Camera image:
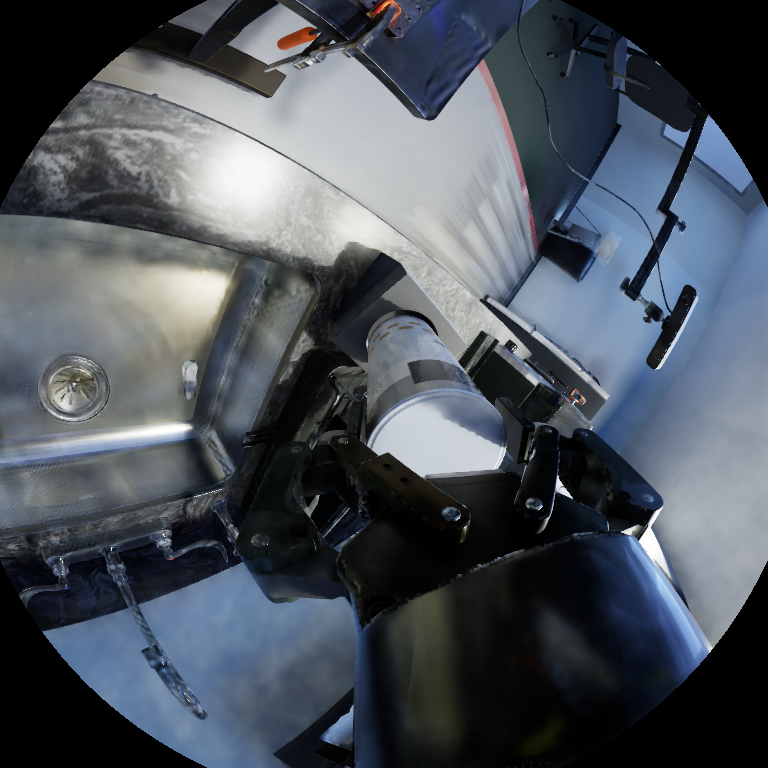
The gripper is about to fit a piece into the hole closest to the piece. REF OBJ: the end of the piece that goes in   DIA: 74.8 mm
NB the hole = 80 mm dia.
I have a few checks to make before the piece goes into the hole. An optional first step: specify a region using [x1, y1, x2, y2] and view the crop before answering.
[170, 210, 540, 580]
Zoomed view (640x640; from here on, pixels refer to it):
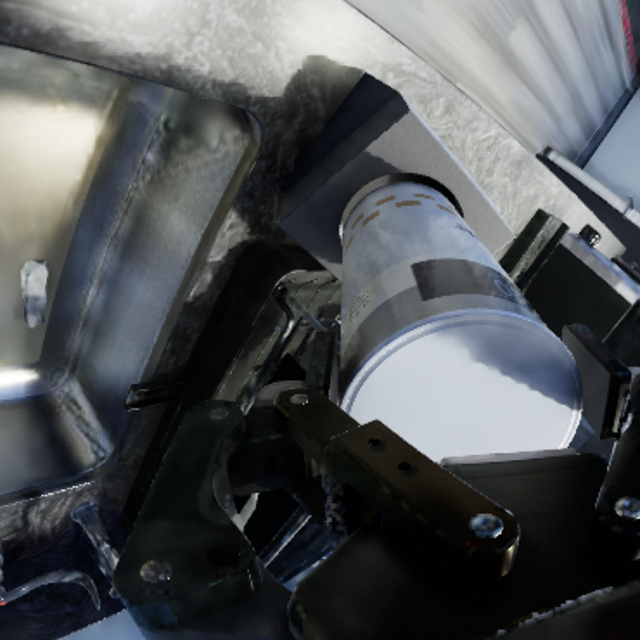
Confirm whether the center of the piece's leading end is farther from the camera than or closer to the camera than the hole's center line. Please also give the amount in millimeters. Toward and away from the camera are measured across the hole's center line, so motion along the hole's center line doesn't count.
0 mm
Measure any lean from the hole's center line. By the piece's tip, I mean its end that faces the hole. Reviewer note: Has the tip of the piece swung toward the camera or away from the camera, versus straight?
The tip has swung 9° away from the camera.
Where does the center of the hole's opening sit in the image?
(403, 232)
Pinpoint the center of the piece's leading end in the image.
(403, 242)
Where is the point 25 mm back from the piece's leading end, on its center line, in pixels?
(408, 255)
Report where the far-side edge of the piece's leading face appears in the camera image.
(417, 296)
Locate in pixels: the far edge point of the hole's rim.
(415, 283)
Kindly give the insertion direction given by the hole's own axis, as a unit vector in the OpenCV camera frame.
[-0.05, -0.56, 0.83]
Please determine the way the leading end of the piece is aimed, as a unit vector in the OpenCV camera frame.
[-0.04, -0.41, 0.91]
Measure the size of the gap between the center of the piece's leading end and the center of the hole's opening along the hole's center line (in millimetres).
14
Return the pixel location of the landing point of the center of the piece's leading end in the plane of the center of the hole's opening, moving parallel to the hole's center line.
(401, 232)
